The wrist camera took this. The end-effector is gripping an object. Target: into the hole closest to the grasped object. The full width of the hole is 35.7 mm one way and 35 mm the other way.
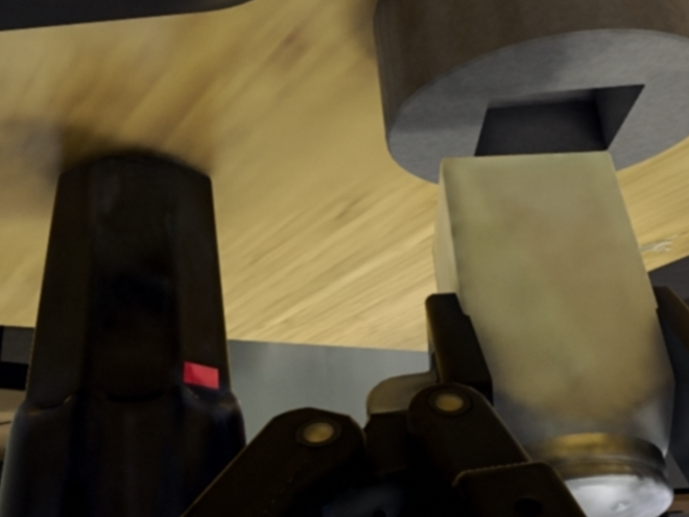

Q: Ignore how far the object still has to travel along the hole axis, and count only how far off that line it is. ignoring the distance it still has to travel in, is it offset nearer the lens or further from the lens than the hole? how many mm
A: nearer the lens, 18 mm
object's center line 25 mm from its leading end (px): [535, 303]

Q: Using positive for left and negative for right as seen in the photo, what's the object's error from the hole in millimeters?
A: +12 mm

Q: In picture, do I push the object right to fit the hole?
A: Yes

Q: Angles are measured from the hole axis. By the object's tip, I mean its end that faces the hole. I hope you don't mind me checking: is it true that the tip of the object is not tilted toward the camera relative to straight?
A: Yes

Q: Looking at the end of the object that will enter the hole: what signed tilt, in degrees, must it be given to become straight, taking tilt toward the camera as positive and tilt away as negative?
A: 15.0°
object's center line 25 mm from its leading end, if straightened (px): [535, 315]
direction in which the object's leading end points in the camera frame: [-0.04, -0.76, 0.65]

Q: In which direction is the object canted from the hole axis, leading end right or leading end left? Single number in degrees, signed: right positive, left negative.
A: -1.7

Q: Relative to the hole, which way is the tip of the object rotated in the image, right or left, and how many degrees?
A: Left, 1.7 degrees
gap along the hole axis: 25 mm
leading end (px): [514, 203]

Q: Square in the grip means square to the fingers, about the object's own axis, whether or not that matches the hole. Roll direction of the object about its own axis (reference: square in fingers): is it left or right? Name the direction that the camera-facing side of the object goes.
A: right
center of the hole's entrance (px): [552, 125]
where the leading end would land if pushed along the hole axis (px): [496, 103]
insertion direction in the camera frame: [-0.08, -0.90, 0.43]
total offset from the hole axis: 21 mm
